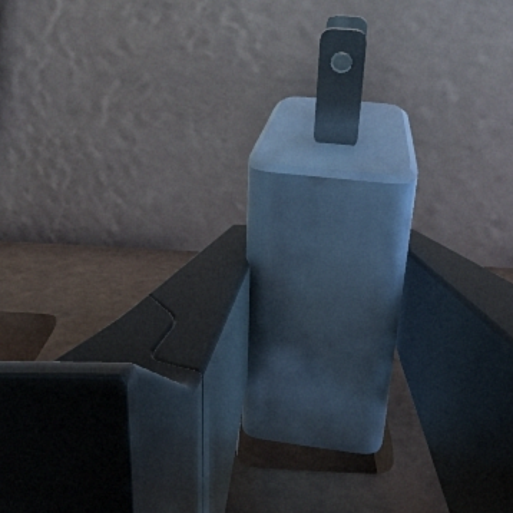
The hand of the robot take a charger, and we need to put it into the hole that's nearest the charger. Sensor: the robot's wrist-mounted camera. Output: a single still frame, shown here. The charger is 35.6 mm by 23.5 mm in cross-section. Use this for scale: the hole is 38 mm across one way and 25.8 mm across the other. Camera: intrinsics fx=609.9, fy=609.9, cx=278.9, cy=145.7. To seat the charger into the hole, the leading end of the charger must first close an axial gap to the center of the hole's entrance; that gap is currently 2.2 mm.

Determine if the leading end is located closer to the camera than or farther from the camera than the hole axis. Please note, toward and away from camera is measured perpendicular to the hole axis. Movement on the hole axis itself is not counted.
Farther
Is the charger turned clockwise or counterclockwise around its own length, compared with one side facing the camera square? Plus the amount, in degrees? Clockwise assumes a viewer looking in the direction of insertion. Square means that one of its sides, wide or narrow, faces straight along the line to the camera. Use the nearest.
1° clockwise
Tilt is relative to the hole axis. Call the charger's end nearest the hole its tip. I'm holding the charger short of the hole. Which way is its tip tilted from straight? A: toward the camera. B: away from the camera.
B
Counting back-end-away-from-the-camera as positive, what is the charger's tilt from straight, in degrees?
-3 degrees
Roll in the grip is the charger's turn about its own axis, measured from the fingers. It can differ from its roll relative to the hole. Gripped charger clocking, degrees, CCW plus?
-10°
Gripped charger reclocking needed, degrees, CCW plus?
+10°
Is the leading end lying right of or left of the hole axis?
Right
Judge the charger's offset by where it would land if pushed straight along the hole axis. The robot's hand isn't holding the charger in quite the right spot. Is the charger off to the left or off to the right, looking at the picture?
It's off to the right.
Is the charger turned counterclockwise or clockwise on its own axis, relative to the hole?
Clockwise
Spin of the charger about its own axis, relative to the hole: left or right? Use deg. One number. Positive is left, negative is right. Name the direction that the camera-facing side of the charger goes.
7
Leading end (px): [318, 372]
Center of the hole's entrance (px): [310, 387]
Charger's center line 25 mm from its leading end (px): [327, 255]
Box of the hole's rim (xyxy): [232, 324, 399, 475]
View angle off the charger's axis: 49°
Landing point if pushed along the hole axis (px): [317, 382]
